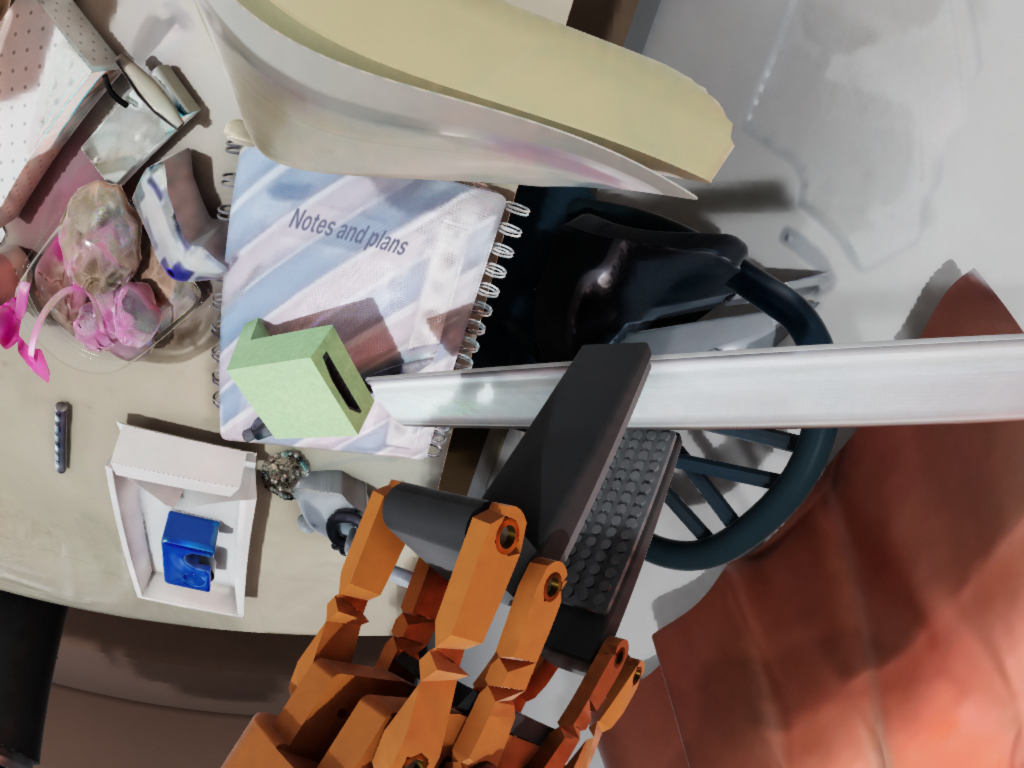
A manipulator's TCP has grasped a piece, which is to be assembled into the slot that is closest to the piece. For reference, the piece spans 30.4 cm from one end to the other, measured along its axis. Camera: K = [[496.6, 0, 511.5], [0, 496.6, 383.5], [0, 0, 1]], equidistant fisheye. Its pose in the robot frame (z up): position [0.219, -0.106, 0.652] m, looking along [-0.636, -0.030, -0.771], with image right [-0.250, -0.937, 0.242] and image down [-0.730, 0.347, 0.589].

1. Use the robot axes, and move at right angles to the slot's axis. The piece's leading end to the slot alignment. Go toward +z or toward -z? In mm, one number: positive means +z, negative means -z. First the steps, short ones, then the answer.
Move toward the bottom of the picture ≈ -9.8 mm, along [-0.75, 0.26, 0.60]
Move away from the viewer ≈ 7.2 mm, along [-0.66, -0.30, -0.69]
z: -9.8 × 0.6 + 7.2 × -0.69 = -10.8 mm
=> -10.8
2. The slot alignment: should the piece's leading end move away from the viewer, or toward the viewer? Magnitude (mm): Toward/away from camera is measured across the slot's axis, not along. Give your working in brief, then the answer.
Leading end at (385, 404), slot at (341, 387)
Gap along the axis ≈ 28.5 mm
Pushed straight in, it lands at (334, 408)
Its miss has a component of 8.7 px toward the viewer
Scale that way ≈ 1.21 px/mm
Offset = 8.7 / 1.21 = 7.2 mm
=> Away, 7.2 mm
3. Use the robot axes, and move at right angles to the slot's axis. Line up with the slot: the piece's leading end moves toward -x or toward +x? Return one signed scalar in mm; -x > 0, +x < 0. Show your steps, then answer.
Move toward the bottom of the picture ≈ -9.8 mm, along [-0.75, 0.26, 0.60]
Move away from the viewer ≈ 7.2 mm, along [-0.66, -0.30, -0.69]
x: -9.8 × -0.75 + 7.2 × -0.66 = 2.6 mm
=> -2.6
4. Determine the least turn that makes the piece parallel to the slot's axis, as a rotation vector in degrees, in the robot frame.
[16, -5, -11]
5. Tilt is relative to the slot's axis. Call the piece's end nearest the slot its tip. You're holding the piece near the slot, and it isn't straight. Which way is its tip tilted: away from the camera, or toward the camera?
away
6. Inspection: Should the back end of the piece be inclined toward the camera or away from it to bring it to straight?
The back end should be inclined 20° away from the camera.
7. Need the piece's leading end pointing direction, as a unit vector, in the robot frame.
[-0.21, 0.75, -0.63]
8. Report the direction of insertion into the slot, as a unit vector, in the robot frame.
[0.00, 0.92, -0.40]
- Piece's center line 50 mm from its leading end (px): (467, 402)
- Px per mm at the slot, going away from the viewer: 1.2
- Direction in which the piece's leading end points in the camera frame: [-0.80, 0.04, 0.59]
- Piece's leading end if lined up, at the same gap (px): (391, 382)
